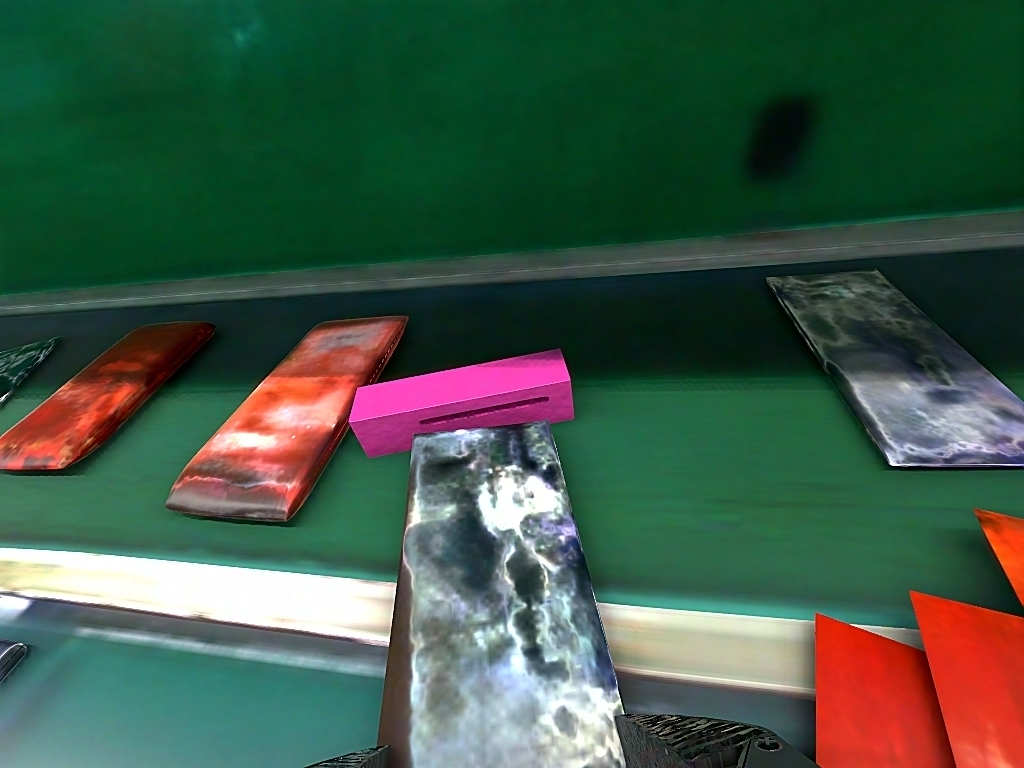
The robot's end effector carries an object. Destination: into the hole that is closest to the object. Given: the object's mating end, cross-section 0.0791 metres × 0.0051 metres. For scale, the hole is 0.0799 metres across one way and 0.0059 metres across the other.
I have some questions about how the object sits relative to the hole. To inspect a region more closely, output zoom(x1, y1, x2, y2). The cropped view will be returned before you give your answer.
zoom(180, 208, 740, 768)
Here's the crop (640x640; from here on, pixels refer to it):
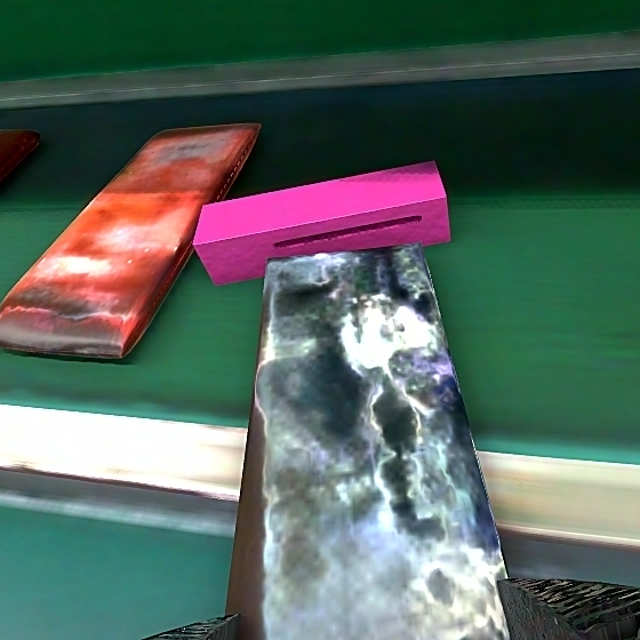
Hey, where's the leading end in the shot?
(344, 250)
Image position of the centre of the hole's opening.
(347, 232)
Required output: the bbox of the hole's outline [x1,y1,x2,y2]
[272, 216, 421, 248]
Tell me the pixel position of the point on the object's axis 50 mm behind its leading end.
(350, 327)
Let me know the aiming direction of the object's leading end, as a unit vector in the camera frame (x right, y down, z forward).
[-0.10, -0.58, 0.81]
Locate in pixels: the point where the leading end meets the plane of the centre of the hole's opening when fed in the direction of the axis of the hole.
(343, 235)
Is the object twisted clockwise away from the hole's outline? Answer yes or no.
Yes
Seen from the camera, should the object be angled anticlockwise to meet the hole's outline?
Yes
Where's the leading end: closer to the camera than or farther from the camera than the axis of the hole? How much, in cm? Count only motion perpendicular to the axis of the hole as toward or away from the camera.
Farther, 0.19 cm
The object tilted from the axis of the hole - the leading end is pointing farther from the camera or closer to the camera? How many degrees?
Farther, 3°
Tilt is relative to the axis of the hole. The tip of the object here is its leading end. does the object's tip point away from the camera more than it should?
yes
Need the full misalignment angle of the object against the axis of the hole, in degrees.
3°
